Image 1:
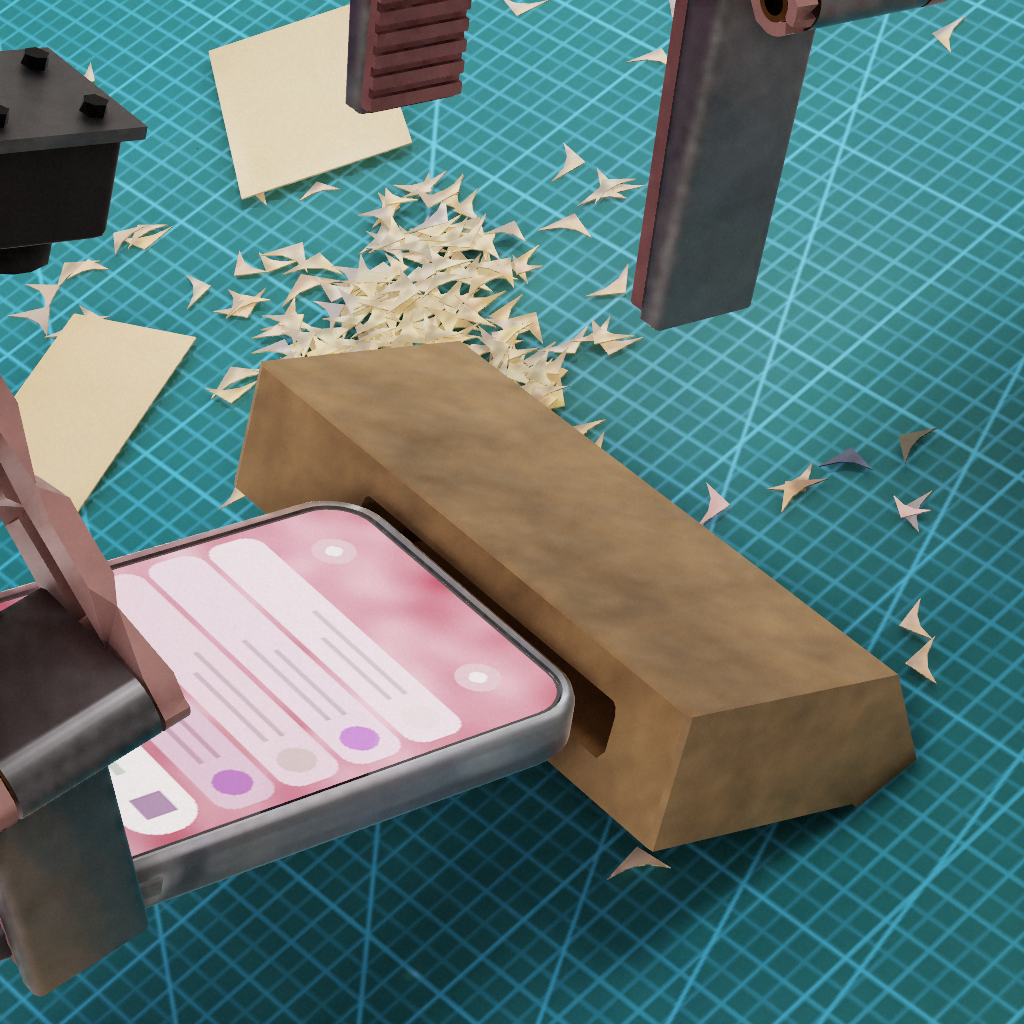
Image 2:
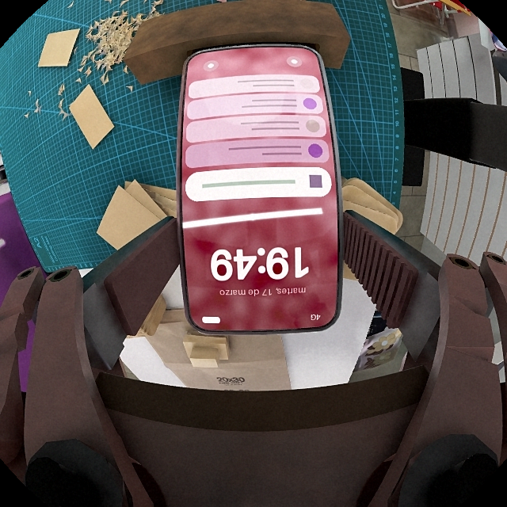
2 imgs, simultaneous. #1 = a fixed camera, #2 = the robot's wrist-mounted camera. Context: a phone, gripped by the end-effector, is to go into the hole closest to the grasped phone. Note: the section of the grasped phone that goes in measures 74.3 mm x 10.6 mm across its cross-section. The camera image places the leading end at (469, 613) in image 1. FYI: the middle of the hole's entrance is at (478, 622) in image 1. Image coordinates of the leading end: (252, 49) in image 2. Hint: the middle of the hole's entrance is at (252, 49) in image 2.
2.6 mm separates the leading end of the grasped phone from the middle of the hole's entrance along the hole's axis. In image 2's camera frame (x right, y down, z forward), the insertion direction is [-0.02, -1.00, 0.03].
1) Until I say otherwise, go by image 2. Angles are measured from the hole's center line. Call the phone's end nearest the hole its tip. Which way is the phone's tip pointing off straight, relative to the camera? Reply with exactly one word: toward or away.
toward

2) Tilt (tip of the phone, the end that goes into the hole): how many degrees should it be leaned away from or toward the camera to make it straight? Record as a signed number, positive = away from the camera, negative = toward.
8°

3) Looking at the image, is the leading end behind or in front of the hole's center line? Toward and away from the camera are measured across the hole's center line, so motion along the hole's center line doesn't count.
In front

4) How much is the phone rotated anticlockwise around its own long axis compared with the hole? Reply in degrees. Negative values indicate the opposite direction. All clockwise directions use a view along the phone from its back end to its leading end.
-1

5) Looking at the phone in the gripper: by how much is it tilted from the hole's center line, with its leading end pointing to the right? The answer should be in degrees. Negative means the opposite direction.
-1

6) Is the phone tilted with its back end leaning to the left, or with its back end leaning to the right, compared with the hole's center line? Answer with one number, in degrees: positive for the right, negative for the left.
1

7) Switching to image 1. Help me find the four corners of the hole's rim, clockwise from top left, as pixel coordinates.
(364, 492), (618, 705), (601, 762), (351, 547)

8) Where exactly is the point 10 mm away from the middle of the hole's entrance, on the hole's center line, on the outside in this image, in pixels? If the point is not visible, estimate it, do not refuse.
(434, 630)

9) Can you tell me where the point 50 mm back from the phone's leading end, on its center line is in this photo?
(231, 690)

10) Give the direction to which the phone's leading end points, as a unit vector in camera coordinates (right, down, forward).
[0.79, -0.24, 0.57]

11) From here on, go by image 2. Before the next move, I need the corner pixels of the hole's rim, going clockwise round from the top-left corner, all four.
(185, 51), (320, 44), (317, 58), (190, 64)

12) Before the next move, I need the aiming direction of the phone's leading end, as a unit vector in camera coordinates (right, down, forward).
[-0.04, -0.99, -0.12]

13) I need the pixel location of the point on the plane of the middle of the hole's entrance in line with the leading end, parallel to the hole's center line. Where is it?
(252, 47)

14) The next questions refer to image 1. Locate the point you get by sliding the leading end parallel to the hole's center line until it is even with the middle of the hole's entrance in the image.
(480, 611)

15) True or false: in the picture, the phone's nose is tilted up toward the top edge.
True

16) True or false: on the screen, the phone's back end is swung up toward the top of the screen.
False

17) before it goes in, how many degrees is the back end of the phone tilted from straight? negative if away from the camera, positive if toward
-4°
